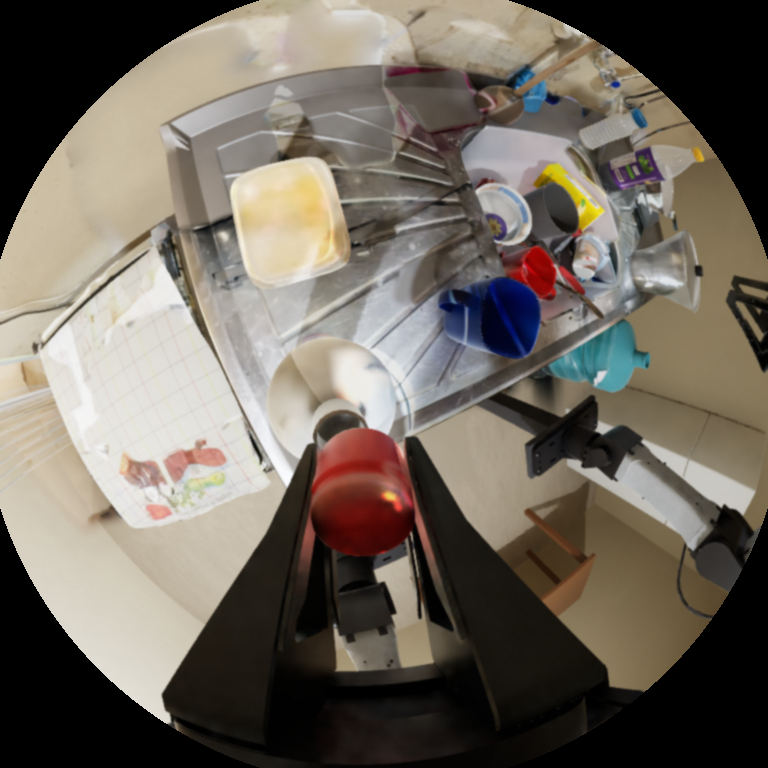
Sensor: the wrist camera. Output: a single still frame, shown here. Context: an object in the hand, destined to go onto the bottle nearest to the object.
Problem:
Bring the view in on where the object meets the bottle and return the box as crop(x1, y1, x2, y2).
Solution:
crop(280, 370, 450, 540)
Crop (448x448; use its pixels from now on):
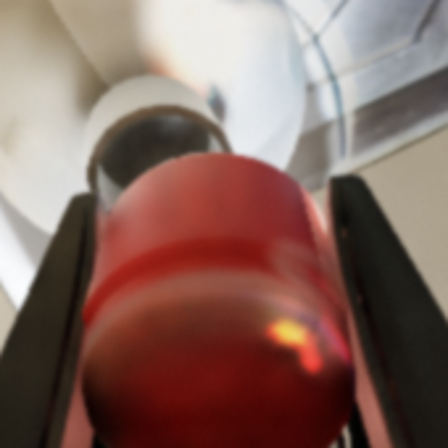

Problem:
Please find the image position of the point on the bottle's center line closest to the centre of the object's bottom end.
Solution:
(183, 242)

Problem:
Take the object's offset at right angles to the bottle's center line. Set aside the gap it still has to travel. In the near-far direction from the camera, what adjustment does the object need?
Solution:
Move it nearer the camera.

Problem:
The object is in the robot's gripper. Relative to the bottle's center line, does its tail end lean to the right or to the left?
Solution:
left

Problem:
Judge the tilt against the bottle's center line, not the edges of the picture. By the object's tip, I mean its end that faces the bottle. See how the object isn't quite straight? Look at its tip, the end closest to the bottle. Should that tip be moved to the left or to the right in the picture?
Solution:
Left

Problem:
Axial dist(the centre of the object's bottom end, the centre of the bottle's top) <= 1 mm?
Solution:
no

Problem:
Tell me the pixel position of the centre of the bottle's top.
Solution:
(162, 176)

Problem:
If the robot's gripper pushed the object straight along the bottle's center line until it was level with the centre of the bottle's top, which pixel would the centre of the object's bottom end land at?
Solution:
(189, 184)

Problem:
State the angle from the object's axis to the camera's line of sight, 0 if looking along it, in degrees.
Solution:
30 degrees

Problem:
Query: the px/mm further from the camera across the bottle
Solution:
6.1

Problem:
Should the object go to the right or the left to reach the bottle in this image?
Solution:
The left

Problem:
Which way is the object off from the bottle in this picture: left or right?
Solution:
right

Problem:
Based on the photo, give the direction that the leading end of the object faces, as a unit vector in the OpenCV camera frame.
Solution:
[-0.08, -0.24, 0.97]

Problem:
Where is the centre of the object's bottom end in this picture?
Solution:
(215, 250)

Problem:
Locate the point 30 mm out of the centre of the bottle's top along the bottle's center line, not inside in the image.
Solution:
(195, 279)

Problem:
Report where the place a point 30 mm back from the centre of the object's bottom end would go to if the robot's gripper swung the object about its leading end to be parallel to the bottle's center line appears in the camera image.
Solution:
(280, 404)

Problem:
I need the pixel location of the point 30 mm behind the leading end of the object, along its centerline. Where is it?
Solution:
(220, 414)

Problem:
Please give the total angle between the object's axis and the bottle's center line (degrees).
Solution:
10 degrees
